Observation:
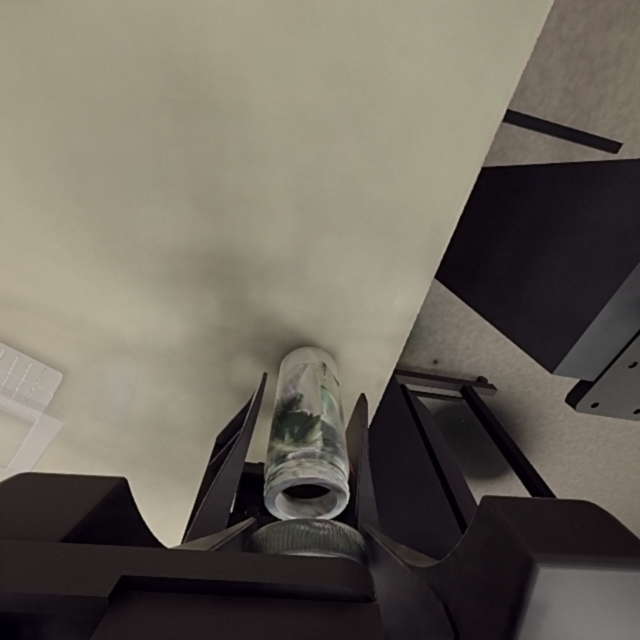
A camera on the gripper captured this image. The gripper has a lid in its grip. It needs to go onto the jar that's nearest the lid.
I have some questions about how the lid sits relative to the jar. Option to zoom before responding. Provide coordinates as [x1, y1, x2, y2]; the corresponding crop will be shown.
[180, 410, 390, 620]
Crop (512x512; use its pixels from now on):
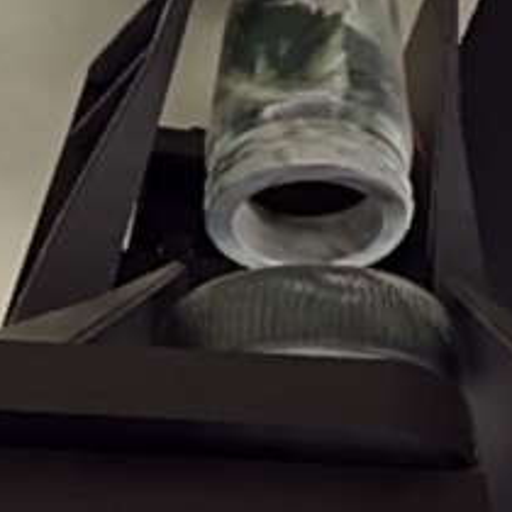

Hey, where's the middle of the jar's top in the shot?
[308, 225]

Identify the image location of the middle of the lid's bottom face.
[308, 335]

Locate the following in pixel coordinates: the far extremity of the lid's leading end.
[307, 395]

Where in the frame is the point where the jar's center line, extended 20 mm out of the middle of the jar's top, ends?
[306, 337]

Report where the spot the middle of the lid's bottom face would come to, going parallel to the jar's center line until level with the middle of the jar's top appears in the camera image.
[309, 201]

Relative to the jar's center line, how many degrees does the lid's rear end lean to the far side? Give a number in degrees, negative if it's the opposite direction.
1

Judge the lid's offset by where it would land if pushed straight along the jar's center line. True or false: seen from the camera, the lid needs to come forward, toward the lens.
False

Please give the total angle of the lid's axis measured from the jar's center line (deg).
1
